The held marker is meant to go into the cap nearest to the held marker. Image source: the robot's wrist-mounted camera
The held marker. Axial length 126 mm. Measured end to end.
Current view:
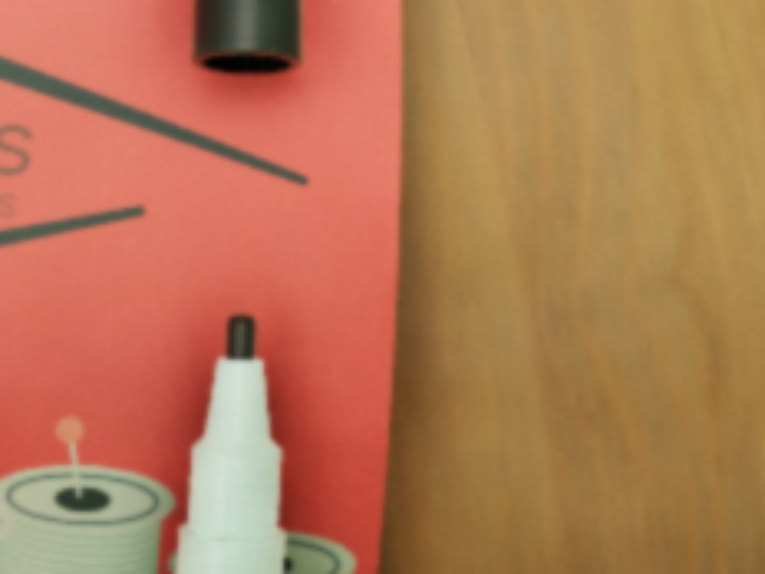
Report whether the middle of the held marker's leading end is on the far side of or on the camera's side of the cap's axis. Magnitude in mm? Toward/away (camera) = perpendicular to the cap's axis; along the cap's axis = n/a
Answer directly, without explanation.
2.3 mm to the far side
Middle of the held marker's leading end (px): (241, 314)
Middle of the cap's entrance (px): (246, 64)
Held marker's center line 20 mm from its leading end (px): (235, 463)
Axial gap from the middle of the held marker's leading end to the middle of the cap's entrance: 33.4 mm
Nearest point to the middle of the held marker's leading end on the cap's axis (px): (238, 314)
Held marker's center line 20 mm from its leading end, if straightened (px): (232, 463)
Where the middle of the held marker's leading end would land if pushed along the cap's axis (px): (249, 67)
